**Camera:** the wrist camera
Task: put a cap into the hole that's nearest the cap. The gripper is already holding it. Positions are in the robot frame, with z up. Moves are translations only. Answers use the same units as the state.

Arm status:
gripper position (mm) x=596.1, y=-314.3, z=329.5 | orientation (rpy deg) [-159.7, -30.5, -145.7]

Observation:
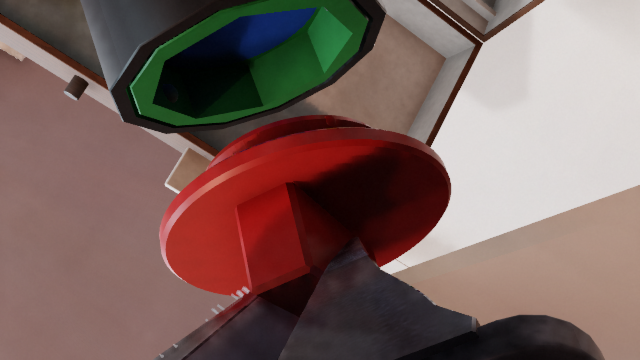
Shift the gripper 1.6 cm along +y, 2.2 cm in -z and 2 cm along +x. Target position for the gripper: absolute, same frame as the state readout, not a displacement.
x=616.1, y=-298.3, z=307.5
